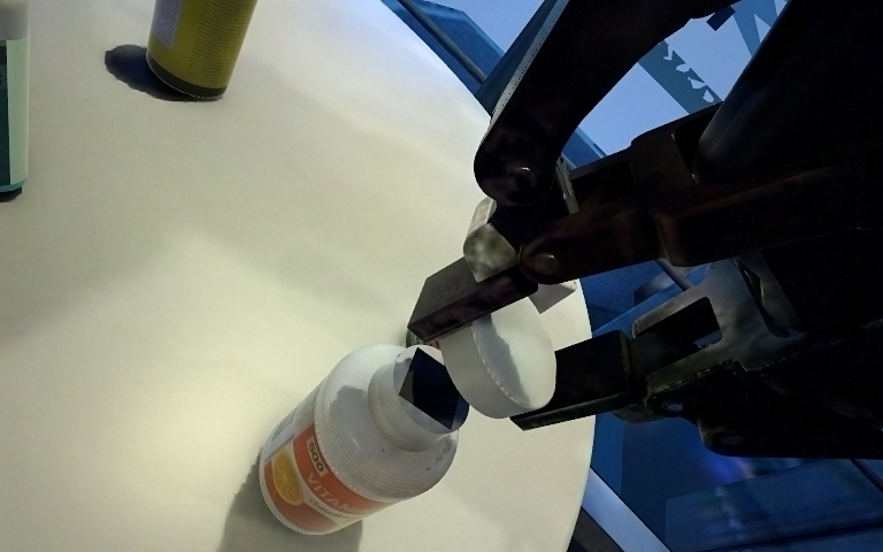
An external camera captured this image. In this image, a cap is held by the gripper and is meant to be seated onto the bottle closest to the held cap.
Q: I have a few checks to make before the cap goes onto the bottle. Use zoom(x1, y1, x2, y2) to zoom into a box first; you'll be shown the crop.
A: zoom(340, 230, 560, 450)
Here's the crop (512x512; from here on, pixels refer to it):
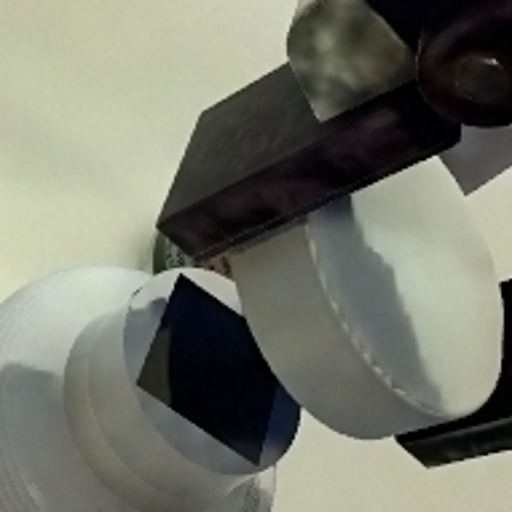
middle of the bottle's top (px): [217, 365]
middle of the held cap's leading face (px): [338, 281]
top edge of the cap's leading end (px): [270, 144]
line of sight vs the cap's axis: 55°
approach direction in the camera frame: [-0.59, 0.56, 0.58]
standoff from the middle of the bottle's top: 25.1 mm
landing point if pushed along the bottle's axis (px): [224, 361]
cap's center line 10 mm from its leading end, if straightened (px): [391, 244]
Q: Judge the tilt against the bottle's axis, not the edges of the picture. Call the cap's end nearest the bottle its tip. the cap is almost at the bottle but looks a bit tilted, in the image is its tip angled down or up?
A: its tip is angled up.
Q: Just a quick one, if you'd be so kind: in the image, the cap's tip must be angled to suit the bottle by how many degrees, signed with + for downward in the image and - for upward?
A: +11°
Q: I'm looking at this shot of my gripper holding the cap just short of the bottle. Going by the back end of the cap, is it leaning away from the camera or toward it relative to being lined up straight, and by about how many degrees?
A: Away from the camera, 2°
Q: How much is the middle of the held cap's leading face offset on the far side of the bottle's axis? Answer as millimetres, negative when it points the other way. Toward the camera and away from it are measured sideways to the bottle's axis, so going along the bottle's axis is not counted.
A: 1.7
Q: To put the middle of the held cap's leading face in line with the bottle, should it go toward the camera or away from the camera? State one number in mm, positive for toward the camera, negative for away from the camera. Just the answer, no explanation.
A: 1.7
